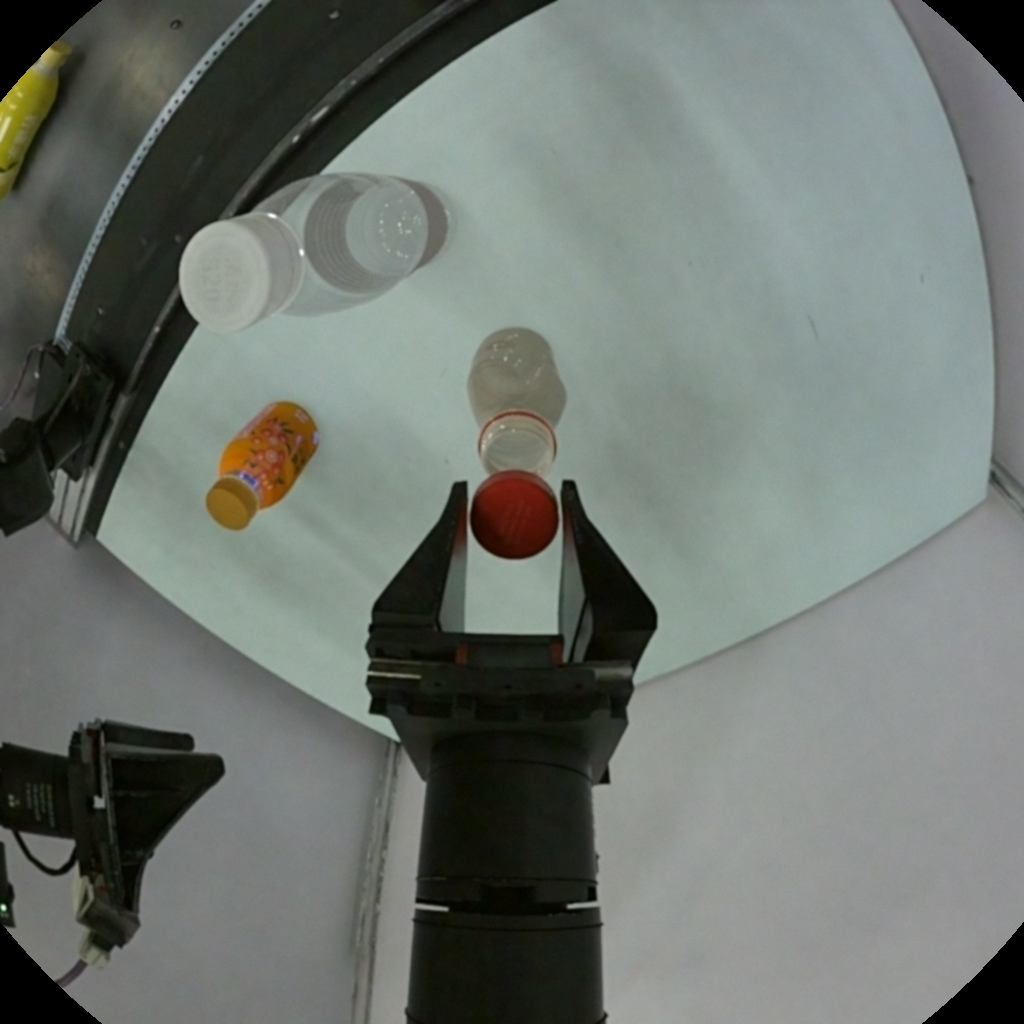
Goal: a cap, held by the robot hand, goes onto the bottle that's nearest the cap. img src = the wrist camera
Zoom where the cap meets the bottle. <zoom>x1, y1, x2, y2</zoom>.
<zoom>410, 410, 590, 590</zoom>
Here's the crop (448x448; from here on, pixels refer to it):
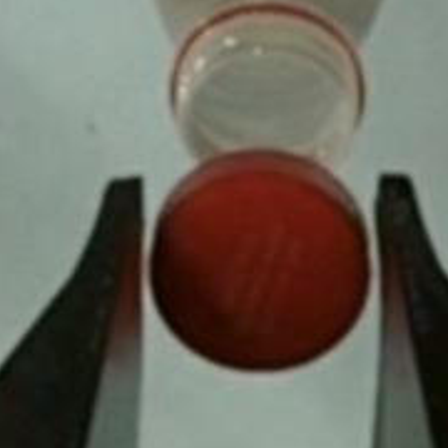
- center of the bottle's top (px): (266, 126)
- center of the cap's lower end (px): (260, 251)
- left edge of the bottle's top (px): (178, 124)
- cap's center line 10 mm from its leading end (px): (259, 275)
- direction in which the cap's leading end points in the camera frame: [0.03, -0.43, 0.90]
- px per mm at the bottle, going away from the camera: 4.3
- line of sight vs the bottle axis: 32.5 deg
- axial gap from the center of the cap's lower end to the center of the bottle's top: 26.4 mm
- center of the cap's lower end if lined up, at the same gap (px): (265, 206)
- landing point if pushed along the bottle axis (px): (262, 168)

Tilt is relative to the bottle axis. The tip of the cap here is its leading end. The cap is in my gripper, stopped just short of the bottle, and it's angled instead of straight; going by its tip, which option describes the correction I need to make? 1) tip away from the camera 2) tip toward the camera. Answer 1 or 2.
2

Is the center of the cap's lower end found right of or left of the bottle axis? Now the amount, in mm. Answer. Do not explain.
left, 0.7 mm

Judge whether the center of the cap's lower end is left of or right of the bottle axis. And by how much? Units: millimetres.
left, 0.7 mm

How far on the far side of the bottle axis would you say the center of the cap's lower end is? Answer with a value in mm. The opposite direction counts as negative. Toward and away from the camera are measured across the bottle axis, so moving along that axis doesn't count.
+10.1

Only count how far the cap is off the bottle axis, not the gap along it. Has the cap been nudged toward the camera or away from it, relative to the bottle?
Away from it

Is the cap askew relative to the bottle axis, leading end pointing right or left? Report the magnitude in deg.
right, 0.6 deg
